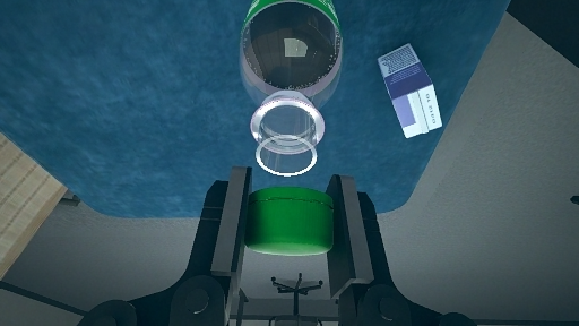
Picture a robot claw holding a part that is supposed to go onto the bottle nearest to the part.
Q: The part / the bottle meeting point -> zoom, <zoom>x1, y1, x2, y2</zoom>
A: <zoom>160, 130, 350, 320</zoom>
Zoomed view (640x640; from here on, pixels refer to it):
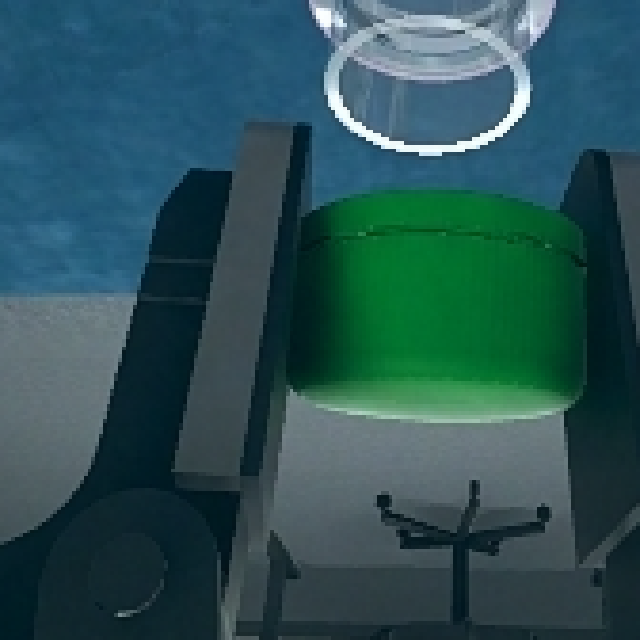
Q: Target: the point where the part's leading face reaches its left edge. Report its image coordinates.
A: (298, 233)
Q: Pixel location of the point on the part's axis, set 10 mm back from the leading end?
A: (437, 332)
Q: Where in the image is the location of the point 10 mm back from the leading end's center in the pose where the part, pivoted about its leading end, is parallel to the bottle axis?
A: (437, 323)
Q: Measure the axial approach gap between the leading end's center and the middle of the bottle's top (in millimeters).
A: 19.9 mm
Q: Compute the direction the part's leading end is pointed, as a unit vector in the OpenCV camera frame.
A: [0.03, -0.90, 0.43]
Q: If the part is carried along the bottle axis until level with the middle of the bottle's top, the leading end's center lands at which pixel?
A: (444, 99)
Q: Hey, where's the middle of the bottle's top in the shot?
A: (427, 90)
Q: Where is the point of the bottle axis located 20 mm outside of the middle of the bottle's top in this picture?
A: (420, 230)
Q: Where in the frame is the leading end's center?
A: (440, 238)
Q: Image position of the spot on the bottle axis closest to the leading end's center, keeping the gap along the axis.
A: (420, 230)
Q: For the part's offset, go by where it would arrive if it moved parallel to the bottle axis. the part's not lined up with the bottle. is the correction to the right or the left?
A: to the left
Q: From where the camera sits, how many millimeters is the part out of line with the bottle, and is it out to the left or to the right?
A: 2.1 mm, to the right
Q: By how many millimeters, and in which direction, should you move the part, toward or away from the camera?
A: 1.5 mm toward the camera
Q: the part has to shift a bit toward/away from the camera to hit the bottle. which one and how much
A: toward, 1.5 mm
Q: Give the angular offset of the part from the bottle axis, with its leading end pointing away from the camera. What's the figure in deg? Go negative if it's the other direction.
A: -15
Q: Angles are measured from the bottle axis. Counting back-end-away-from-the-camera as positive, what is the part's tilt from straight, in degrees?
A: 15 degrees
